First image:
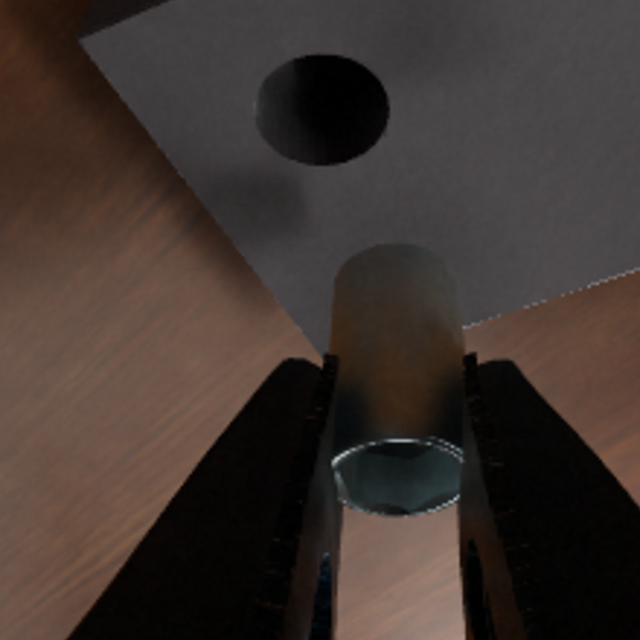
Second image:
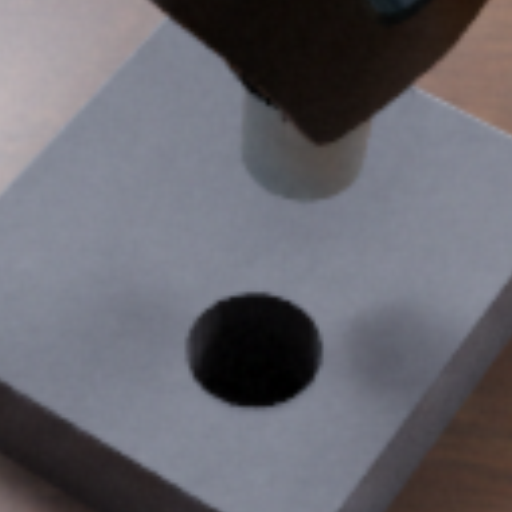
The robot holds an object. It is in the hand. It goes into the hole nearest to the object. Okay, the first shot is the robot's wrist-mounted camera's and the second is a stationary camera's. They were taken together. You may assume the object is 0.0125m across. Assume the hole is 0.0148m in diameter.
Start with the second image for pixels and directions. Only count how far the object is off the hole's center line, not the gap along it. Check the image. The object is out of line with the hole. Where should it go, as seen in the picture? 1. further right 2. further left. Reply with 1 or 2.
2
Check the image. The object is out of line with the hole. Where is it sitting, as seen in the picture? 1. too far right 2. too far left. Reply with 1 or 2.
1
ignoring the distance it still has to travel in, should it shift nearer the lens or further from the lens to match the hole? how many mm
nearer the lens, 11 mm
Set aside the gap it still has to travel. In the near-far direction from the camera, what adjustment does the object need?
Move it nearer the camera.
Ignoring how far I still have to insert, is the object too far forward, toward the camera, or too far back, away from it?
It's too far back.
